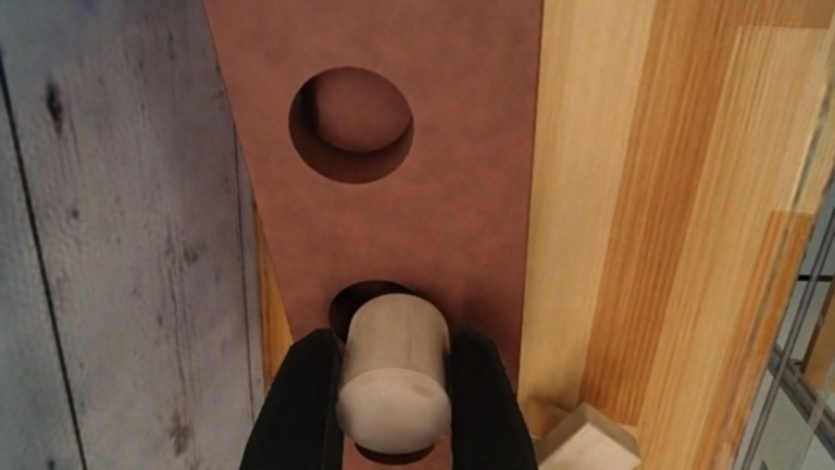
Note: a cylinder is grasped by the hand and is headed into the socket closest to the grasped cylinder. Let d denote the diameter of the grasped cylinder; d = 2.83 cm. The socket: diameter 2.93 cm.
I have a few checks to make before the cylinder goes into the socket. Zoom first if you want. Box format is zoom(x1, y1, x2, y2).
zoom(210, 190, 490, 470)
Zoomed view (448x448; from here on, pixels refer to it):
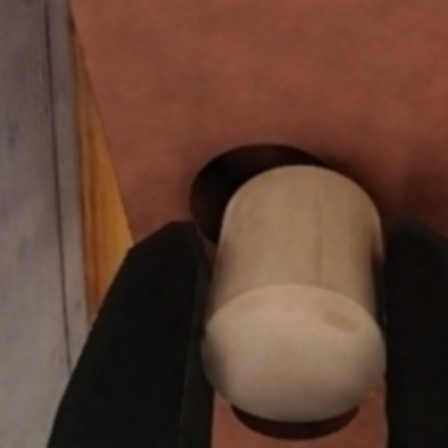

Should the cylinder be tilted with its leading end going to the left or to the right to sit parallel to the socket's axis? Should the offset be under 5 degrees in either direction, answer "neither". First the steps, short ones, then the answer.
Leading end at (301, 228)
30 mm back along its center line: (293, 357)
If it were straight, that would be at (298, 371)
The difference has a component of 5.8 px to the left
At about 6.64 px/mm, that's 5.8 / 6.64 = 0.9 mm
Its tail end leans asin(0.9 / 30) = 2° that way, so its leading end points to the right
Answer: neither

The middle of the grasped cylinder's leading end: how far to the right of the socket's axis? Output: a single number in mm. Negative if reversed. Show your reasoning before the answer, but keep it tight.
Leading end at (301, 228), socket at (268, 205)
Gap along the axis ≈ 5.9 mm
Pushed straight in, it lands at (302, 206)
Its miss has a component of 34.1 px to the right
Scale that way ≈ 5.39 px/mm
Offset = 34.1 / 5.39 = 6.3 mm
Answer: +6.3

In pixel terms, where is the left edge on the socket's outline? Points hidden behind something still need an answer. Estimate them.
(189, 202)

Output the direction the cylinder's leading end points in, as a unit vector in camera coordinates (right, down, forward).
[0.01, -0.48, 0.88]

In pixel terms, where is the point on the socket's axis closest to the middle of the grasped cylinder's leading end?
(266, 228)
